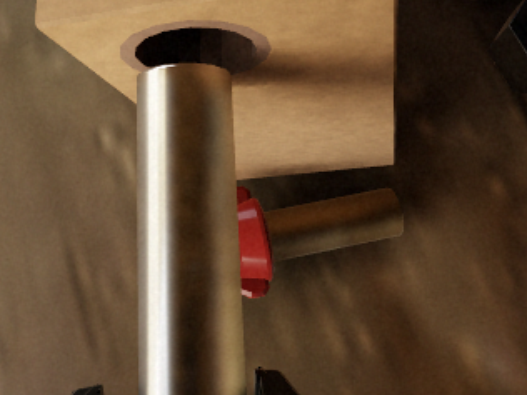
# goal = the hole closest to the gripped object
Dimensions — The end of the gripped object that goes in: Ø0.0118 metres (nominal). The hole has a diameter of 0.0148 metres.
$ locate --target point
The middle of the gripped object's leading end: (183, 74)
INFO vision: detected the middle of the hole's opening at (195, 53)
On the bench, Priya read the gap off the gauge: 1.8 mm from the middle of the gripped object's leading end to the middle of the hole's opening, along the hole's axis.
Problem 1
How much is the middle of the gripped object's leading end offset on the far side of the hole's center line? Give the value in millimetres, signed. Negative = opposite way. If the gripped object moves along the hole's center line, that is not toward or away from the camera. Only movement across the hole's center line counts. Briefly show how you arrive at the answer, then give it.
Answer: Leading end at (183, 74), hole at (195, 53)
Gap along the axis ≈ 1.8 mm
Pushed straight in, it lands at (183, 61)
Its miss has a component of 8.0 px away from the camera
Scale that way ≈ 3.07 px/mm
Offset = 8.0 / 3.07 = 2.6 mm
Final answer: +2.6

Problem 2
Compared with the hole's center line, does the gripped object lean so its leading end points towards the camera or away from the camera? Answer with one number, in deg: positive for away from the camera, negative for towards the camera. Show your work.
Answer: If it were straight, the gripped object would be seen about 69° from end-on
It's seen about 75° from end-on
Its tail end leans 75 - 69 = 6° away from the camera, so its leading end points towards the camera
Final answer: -6

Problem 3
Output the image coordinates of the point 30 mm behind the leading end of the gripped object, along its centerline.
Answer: (189, 328)

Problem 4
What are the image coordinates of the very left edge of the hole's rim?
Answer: (134, 54)

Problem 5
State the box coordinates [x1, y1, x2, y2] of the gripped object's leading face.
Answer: [136, 61, 231, 85]

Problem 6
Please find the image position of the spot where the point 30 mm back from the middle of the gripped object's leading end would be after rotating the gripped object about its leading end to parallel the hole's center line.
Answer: (189, 331)
